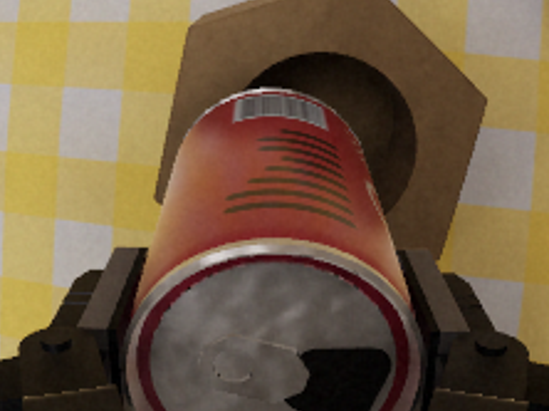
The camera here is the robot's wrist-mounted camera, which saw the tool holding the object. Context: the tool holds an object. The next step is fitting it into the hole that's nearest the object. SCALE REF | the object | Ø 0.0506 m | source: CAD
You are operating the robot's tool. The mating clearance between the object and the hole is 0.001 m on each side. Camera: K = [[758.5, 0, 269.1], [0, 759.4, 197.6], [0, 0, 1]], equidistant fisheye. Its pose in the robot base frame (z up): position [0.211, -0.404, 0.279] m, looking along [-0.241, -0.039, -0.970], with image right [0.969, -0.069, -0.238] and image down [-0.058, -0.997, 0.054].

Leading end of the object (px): [270, 178]
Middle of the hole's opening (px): [321, 149]
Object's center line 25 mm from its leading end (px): [271, 220]
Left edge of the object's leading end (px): [175, 179]
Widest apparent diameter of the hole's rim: 194 px
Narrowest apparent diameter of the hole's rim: 187 px
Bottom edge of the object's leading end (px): [270, 262]
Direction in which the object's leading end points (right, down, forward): [0.00, -0.41, 0.91]
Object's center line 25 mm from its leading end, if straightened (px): [271, 208]
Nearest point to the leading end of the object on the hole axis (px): [322, 155]

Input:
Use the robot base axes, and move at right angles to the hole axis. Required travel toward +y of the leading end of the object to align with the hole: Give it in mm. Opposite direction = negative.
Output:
5

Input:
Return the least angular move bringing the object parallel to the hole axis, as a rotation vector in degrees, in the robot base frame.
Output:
[-6, 1, 2]

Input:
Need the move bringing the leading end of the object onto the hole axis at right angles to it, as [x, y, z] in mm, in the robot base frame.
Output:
[14.1, 5.3, -1.9]

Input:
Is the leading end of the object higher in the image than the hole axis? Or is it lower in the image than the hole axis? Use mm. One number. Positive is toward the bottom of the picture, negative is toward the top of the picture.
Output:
6

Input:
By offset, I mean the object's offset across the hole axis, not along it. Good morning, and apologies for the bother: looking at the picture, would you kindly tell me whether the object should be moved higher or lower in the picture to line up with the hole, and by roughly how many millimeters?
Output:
Higher, by 6 mm

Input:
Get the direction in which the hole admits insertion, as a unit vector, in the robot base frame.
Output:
[-0.22, 0.26, -0.94]

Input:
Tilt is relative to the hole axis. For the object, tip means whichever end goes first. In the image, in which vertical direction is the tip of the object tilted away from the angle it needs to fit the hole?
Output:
Up

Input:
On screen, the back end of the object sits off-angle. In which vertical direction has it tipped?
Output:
Down

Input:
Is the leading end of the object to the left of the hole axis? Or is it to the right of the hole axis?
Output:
Left

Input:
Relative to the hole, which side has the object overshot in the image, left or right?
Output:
Left
